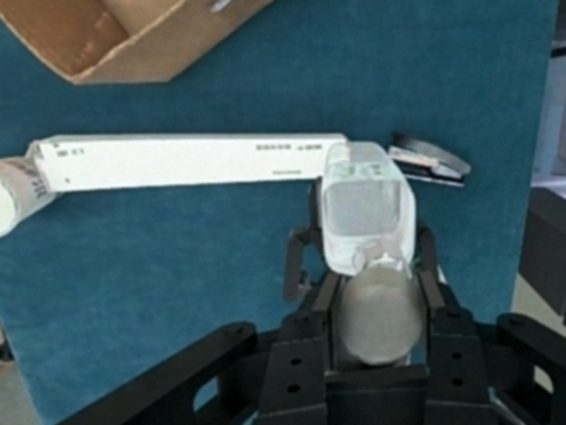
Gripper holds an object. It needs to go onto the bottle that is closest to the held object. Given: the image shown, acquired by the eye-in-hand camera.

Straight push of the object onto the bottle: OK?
No. Tilt the object's rear end 5° right and 12° to the far side, pivoting on its leading end. Shift the object 0.5 cm right and 0.1 cm to the far side. Then push it straight on.
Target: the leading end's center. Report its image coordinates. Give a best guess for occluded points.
(380, 302)
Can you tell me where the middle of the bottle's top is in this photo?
(385, 278)
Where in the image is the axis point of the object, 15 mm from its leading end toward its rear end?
(379, 319)
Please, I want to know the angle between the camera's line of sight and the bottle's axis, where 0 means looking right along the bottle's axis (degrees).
33
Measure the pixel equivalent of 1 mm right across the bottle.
2.1
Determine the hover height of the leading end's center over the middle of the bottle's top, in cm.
1.9
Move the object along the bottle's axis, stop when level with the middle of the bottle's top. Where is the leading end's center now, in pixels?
(375, 279)
